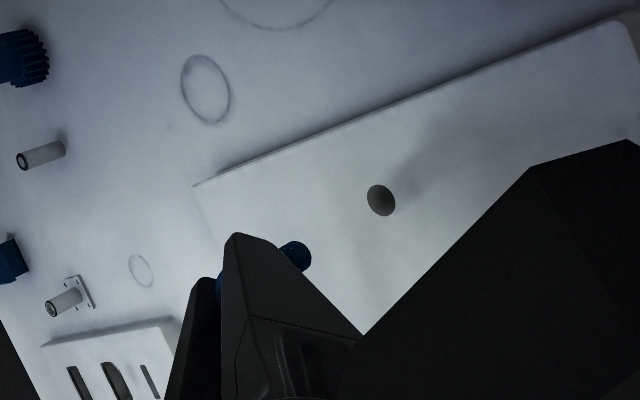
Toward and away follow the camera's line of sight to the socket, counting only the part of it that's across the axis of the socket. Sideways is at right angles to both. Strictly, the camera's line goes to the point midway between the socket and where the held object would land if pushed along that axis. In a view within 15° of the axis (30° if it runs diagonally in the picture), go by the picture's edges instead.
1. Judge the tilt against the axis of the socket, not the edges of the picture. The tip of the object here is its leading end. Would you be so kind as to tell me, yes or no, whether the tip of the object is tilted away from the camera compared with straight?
Yes
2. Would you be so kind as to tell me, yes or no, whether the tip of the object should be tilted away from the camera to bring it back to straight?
No
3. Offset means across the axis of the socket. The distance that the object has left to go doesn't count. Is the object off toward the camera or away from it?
away
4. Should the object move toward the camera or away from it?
toward
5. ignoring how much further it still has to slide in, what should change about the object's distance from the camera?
make it closer
